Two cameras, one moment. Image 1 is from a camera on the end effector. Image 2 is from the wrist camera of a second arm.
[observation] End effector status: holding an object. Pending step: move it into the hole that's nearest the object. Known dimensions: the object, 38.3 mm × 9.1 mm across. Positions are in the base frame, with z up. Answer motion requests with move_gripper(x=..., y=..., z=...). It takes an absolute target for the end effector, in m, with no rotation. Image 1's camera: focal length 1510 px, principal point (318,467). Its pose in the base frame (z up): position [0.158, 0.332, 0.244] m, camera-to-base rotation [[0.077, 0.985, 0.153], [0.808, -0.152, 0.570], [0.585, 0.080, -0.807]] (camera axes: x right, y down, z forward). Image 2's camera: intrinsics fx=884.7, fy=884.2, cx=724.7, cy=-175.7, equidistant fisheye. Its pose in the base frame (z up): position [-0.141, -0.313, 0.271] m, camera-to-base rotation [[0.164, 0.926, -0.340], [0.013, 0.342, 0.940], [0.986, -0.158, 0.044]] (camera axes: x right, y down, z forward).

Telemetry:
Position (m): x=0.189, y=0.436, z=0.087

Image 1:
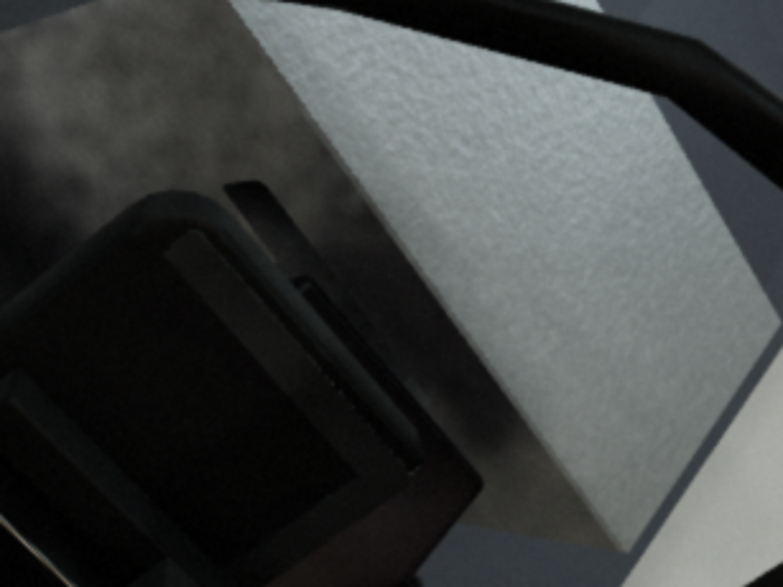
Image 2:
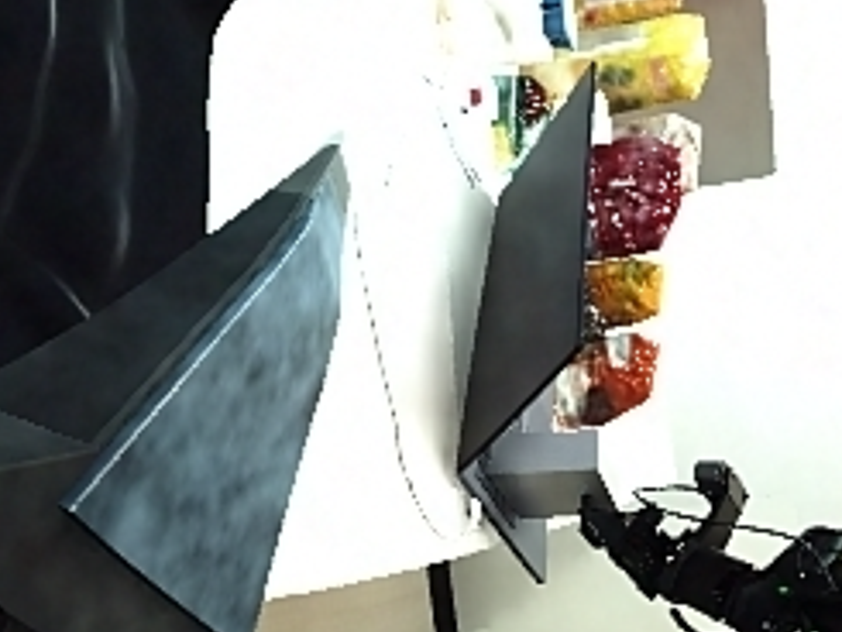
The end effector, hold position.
move_gripper(x=0.189, y=0.436, z=0.087)
